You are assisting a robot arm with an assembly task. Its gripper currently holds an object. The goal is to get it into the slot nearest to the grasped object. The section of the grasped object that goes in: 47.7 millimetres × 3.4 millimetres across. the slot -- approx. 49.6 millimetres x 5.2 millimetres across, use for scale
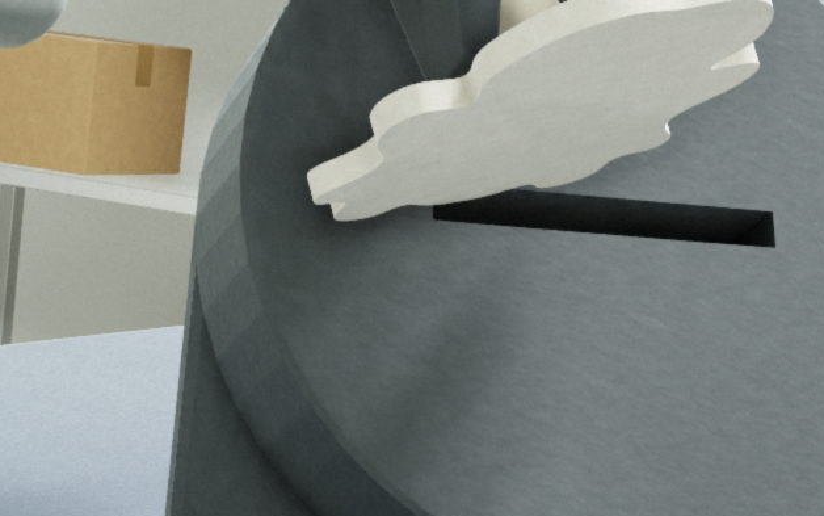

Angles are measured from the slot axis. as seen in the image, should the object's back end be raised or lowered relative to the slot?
it should be raised.
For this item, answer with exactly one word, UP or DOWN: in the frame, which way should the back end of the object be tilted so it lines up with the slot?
UP
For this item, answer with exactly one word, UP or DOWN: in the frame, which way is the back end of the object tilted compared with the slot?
DOWN
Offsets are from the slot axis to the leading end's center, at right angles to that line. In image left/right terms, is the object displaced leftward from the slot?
Yes
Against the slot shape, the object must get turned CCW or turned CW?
CW
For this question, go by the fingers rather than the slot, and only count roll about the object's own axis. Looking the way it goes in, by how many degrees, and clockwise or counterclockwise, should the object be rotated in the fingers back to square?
It should be rotated 13° clockwise back to square.
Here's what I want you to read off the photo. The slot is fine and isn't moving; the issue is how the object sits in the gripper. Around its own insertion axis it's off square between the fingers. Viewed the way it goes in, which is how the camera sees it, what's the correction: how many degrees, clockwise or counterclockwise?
13 degrees clockwise
